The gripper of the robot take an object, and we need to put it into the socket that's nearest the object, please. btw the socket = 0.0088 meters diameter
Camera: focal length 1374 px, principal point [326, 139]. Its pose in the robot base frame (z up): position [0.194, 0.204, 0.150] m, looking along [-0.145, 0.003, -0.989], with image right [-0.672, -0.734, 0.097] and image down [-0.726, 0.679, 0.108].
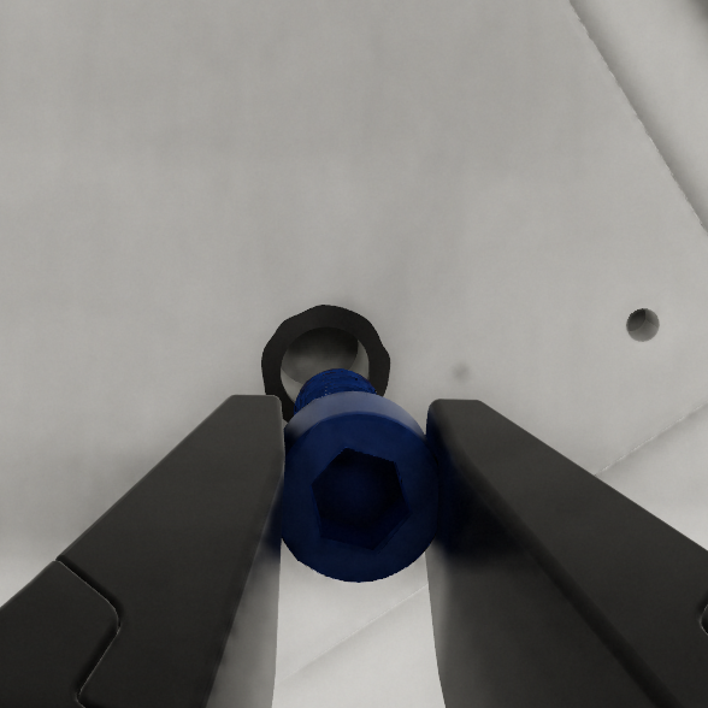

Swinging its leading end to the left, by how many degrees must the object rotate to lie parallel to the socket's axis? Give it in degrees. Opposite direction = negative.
1
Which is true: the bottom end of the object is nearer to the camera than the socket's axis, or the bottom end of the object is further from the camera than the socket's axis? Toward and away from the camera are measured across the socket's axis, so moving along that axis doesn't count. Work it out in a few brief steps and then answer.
Leading end at [336, 410], socket at [325, 370]
Gap along the axis ≈ 4.6 mm
Pushed straight in, it lands at [331, 396]
Its miss has a component of 25.9 px further from the camera
Scale that way ≈ 9.87 px/mm
Offset = 25.9 / 9.87 = 2.6 mm
So: Further
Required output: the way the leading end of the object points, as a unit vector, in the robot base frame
[-0.08, 0.03, -1.00]
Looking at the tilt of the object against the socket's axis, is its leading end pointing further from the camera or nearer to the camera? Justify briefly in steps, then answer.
Leading end at [336, 410]
20 mm back along its center line: [353, 466]
If it were straight, that would be at [362, 485]
The difference has a component of 20.8 px nearer to the camera
At about 11.92 px/mm, that's 20.8 / 11.92 = 1.7 mm
Its back end leans asin(1.7 / 20) = 5° that way, so its leading end points further from the camera
So: Further
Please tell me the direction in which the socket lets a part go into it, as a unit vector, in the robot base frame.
[0.00, 0.00, -1.00]
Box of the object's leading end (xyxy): [293, 366, 380, 453]
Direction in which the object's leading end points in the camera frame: [-0.06, -0.03, 1.00]
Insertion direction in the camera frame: [-0.10, -0.11, 0.99]
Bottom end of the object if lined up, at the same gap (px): [330, 384]
